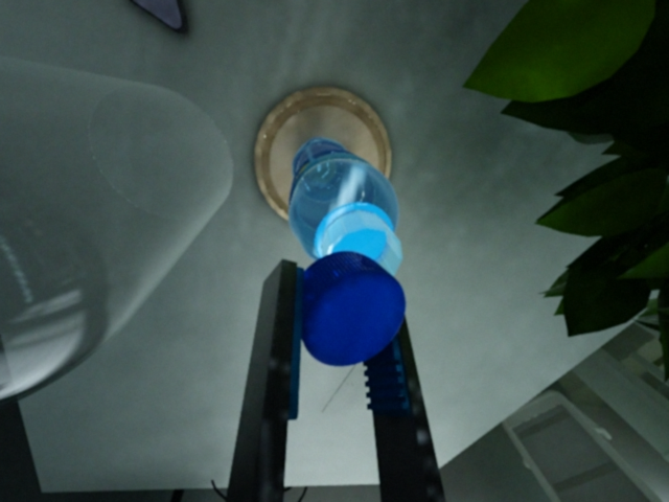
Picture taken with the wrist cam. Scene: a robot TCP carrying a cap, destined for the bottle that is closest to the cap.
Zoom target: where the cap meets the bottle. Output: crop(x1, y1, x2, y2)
crop(230, 150, 440, 360)
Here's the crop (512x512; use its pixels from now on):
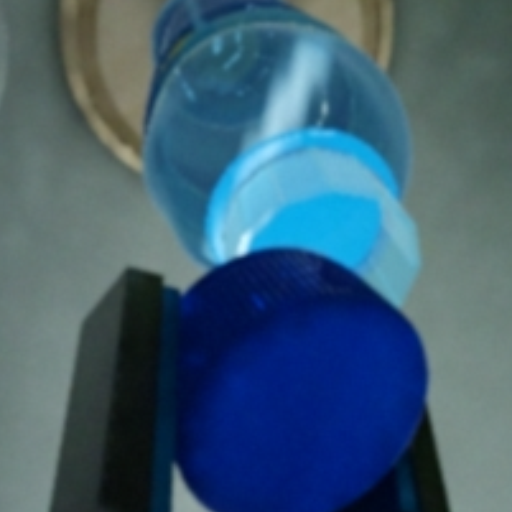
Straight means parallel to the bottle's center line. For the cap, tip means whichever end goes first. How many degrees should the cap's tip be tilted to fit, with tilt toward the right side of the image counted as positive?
15°
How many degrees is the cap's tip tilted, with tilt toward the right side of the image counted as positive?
-15°
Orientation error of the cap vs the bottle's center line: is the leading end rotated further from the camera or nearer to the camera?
further
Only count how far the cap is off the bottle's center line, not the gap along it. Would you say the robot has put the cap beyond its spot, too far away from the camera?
Yes
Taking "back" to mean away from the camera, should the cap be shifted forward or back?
forward
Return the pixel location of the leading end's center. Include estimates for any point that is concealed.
(263, 351)
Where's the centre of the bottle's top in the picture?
(327, 272)
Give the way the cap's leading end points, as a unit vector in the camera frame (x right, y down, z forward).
[-0.37, -0.37, 0.85]
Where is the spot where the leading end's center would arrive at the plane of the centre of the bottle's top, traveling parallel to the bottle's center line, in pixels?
(255, 317)
